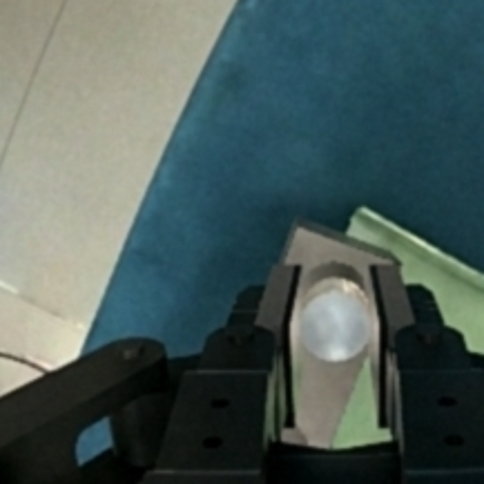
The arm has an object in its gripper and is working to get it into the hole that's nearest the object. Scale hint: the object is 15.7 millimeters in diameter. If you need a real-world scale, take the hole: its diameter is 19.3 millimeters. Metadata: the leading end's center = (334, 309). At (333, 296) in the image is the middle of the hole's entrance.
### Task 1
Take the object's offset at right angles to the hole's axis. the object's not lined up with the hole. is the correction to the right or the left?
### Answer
to the right
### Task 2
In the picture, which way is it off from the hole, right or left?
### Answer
left
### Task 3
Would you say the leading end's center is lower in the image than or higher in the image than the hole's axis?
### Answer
Higher
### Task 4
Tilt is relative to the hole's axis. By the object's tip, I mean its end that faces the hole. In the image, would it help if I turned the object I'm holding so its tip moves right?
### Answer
No
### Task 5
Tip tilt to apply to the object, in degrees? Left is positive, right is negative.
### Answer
+3°
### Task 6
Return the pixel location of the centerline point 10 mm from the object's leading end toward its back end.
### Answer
(334, 320)
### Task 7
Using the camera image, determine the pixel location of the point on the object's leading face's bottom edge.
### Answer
(334, 342)
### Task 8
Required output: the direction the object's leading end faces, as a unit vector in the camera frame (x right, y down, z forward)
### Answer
[-0.04, -0.10, 0.99]
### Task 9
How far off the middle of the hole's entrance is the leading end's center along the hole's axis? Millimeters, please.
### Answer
Can't tell exactly when looking along the axis: probably 25 to 45 mm. A side view would settle it.
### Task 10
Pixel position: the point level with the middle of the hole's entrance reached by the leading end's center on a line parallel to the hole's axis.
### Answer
(327, 286)
